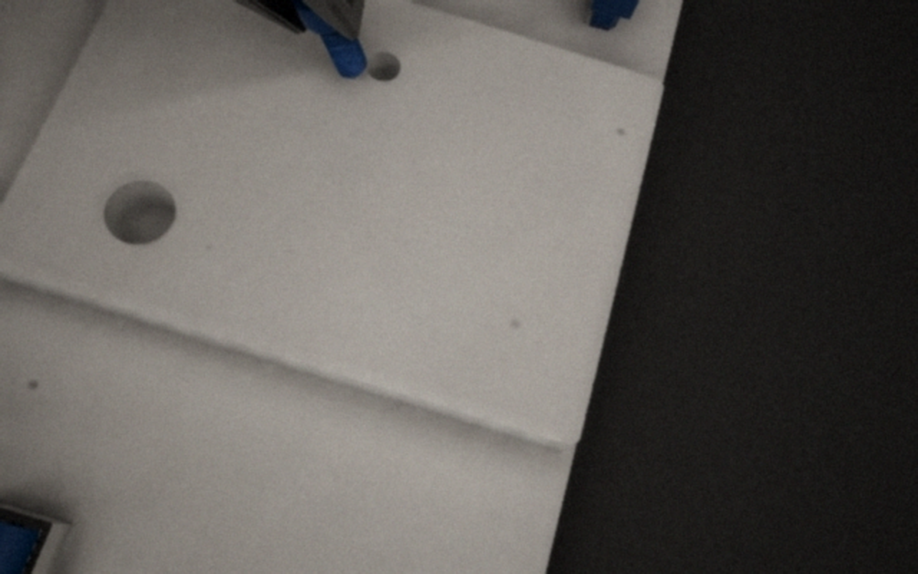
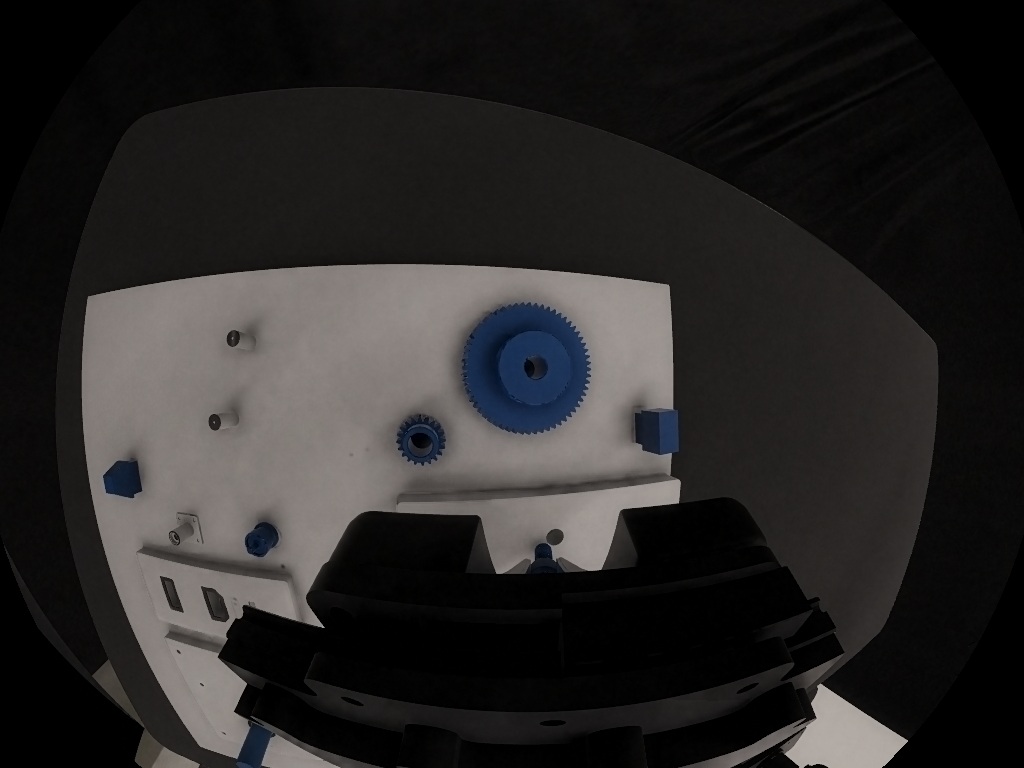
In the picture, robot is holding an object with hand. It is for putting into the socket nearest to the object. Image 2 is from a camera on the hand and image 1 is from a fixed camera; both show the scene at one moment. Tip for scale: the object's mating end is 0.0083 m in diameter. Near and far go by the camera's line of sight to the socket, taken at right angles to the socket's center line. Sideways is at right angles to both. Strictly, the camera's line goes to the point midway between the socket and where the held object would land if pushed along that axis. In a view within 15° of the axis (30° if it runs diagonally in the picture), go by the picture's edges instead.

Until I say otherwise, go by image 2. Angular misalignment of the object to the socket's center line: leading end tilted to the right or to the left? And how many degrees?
13° right
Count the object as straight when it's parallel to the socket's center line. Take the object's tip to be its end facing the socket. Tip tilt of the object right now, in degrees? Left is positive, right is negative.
-13°
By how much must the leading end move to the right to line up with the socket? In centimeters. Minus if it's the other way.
+0.9
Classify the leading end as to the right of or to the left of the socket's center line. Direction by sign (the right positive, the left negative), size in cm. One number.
-0.9
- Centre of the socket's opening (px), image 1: (383, 66)
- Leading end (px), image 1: (352, 65)
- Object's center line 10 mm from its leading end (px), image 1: (340, 40)
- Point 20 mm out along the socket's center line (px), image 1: (384, 20)
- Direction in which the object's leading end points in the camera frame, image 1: [0.16, 0.36, 0.92]
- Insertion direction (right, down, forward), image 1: [-0.10, 0.30, 0.95]
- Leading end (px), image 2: (543, 550)
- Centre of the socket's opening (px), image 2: (555, 537)
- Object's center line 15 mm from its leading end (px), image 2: (543, 564)
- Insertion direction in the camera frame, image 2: [-0.21, 0.00, 0.98]
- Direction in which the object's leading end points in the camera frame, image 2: [0.06, 0.00, 1.00]
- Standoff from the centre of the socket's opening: 0.3 cm
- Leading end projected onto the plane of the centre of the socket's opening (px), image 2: (541, 547)
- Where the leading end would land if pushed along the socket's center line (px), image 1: (352, 72)
